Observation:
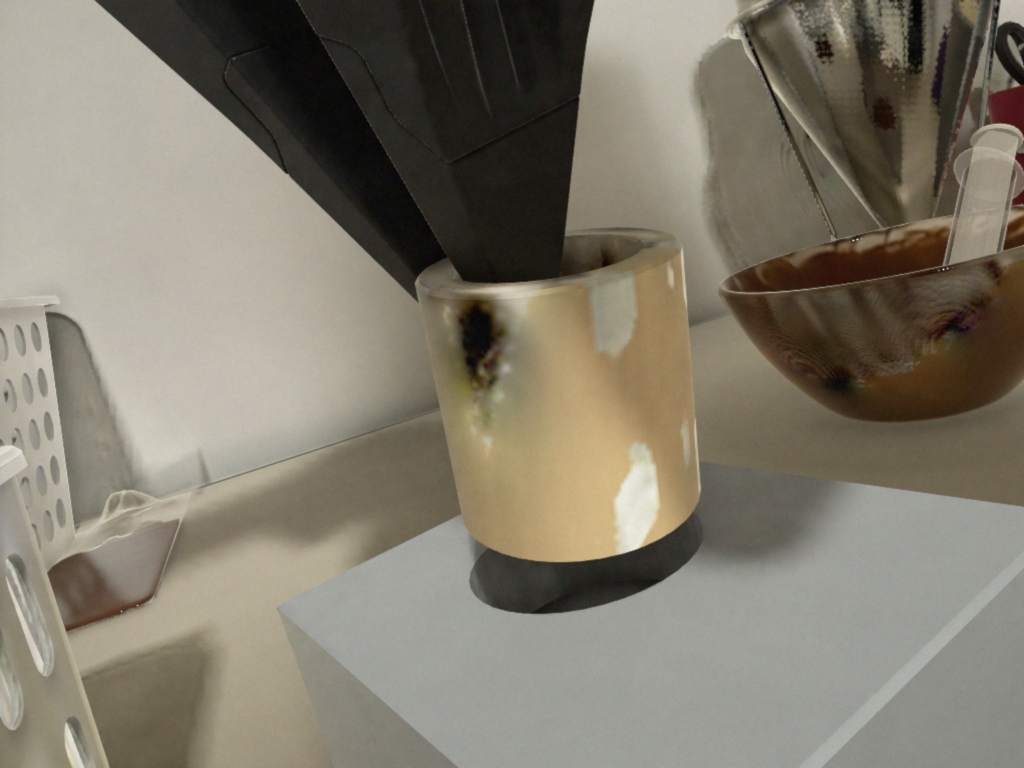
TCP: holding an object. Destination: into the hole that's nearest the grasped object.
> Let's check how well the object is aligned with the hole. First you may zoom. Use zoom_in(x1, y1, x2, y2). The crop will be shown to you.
zoom_in(340, 140, 950, 750)
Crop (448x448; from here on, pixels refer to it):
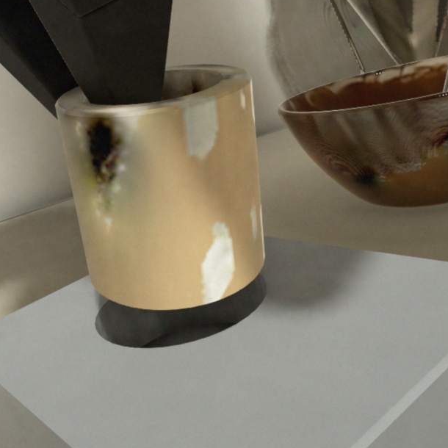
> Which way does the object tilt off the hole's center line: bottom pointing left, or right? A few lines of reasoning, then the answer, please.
Bottom at (175, 258)
30 mm back along its center line: (158, 133)
If it were straight, that would be at (142, 132)
The difference has a component of 14.7 px right
At about 4.68 px/mm, that's 14.7 / 4.68 = 3.1 mm
Its back end leans asin(3.1 / 30) = 6° that way, so its bottom points left
=> Left
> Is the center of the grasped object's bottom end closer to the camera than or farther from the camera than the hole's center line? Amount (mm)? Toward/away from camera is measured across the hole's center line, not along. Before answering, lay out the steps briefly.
Bottom at (175, 258), hole at (179, 300)
Gap along the axis ≈ 11.1 mm
Pushed straight in, it lands at (186, 302)
Its miss has a component of 4.4 px closer to the camera
Scale that way ≈ 1.81 px/mm
Offset = 4.4 / 1.81 = 2.4 mm
=> Closer, 2.4 mm
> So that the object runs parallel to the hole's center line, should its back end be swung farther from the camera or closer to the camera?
Farther
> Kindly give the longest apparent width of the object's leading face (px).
175 px
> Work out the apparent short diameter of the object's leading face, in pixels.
88 px
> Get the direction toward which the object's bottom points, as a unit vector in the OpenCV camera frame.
[0.15, 0.92, 0.35]
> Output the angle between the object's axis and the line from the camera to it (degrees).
61°
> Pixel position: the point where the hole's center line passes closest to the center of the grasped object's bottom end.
(167, 256)
